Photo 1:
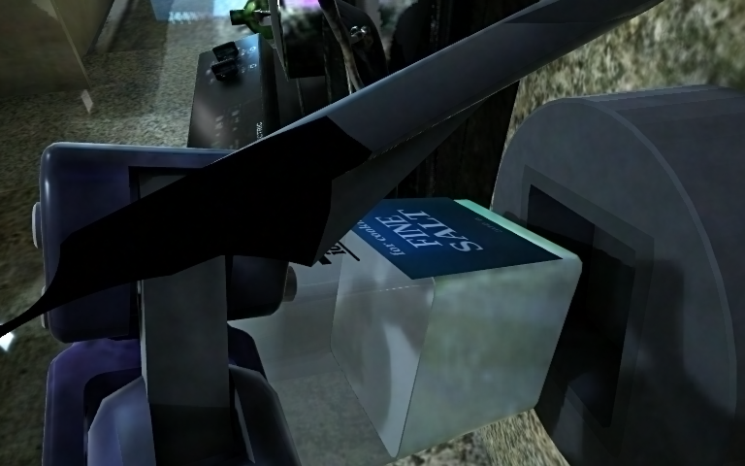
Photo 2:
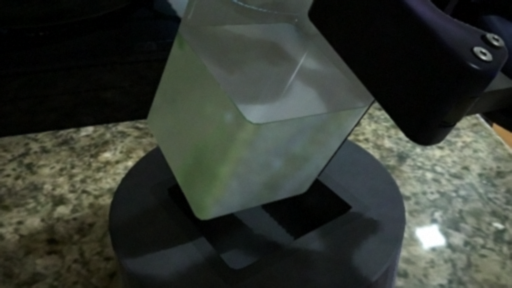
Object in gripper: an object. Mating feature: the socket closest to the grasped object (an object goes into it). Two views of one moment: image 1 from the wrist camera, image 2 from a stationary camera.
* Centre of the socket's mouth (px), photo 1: x=565, y=297
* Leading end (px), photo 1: x=499, y=297
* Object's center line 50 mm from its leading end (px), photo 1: x=413, y=313
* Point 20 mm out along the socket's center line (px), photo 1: x=521, y=304
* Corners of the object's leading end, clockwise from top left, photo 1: x=466, y=197, x=588, y=258, x=536, y=410, x=437, y=324
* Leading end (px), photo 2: x=226, y=157
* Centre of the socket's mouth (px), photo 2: x=256, y=198
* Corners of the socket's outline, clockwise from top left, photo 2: x=163, y=189, x=273, y=142, x=354, y=208, x=234, y=272
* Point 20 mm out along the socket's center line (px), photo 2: x=256, y=171
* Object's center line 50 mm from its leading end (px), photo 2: x=258, y=95
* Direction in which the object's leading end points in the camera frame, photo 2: [-0.36, 0.64, 0.68]
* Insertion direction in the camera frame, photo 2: [0.02, 0.81, 0.59]
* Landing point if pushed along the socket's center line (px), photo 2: x=228, y=186
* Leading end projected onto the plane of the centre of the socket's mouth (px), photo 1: x=543, y=290
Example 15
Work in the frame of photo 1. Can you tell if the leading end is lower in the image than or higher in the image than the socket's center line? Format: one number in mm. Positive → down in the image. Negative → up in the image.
-5
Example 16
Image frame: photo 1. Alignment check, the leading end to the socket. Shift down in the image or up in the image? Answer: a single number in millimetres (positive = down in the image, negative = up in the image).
5
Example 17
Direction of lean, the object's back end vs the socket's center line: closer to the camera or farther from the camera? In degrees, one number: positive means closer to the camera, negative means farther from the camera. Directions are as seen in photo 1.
24
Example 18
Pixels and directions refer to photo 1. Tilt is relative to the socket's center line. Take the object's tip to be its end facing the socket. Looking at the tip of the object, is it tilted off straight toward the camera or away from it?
Away
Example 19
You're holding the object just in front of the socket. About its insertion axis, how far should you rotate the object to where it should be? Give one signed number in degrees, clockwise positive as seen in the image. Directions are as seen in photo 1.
-2°
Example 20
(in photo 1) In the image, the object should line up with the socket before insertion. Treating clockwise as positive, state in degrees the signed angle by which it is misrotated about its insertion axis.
+2°
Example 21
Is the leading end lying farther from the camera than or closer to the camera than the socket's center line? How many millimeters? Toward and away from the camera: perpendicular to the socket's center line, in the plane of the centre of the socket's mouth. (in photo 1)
Farther, 20 mm
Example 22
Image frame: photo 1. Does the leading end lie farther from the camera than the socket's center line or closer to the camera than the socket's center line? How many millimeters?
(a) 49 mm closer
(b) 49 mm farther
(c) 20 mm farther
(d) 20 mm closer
c
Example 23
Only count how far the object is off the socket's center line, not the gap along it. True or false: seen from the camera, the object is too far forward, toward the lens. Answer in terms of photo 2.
False
